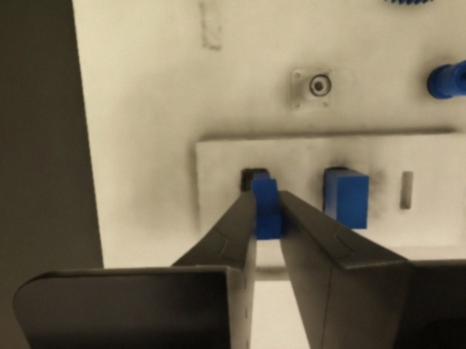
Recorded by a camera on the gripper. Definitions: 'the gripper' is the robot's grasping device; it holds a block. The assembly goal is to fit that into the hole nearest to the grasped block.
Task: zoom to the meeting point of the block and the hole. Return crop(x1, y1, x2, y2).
crop(210, 140, 330, 260)
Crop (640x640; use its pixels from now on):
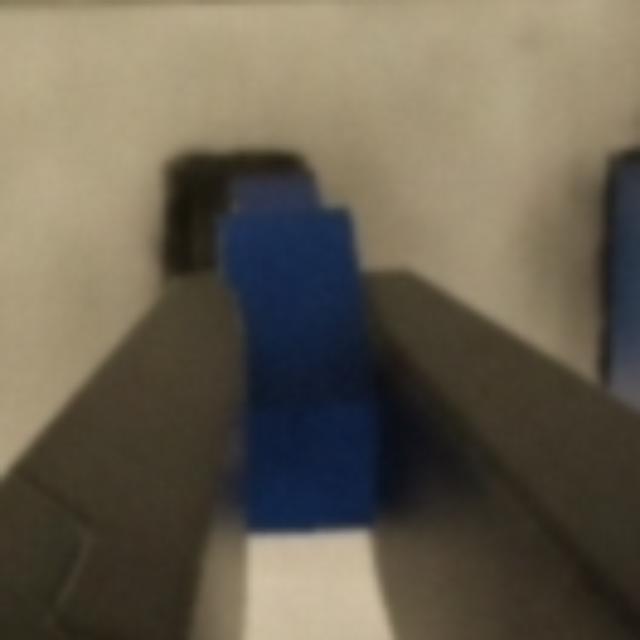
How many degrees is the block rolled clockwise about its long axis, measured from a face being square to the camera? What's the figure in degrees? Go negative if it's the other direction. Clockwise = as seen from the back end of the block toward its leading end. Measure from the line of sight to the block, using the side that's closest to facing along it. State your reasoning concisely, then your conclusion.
Across its leading end, its midline runs from (234, 280) to (316, 276)
Square to the camera, that would run from (235, 284) to (315, 271)
So it's rolled about 7° clockwise
=> 7
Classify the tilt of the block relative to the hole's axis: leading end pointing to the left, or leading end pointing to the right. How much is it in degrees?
1° left
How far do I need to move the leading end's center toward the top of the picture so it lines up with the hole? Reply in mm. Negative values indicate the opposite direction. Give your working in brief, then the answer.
Leading end at (275, 278), hole at (237, 296)
Gap along the axis ≈ 4.6 mm
Pushed straight in, it lands at (271, 265)
Its miss has a component of 31.5 px toward the top of the picture
Scale that way ≈ 11.8 px/mm
Offset = 31.5 / 11.8 = 2.7 mm
=> -2.7
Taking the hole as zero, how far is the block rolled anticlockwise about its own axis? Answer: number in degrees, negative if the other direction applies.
2
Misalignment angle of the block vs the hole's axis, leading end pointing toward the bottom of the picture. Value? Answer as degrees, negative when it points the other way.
-14
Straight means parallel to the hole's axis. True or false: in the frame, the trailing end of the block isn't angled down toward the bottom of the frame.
False
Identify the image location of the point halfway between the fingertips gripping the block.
(277, 342)
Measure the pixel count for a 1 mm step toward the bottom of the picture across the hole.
11.8
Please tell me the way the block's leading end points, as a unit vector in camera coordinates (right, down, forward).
[0.01, -0.41, 0.91]
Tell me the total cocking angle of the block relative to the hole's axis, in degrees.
14
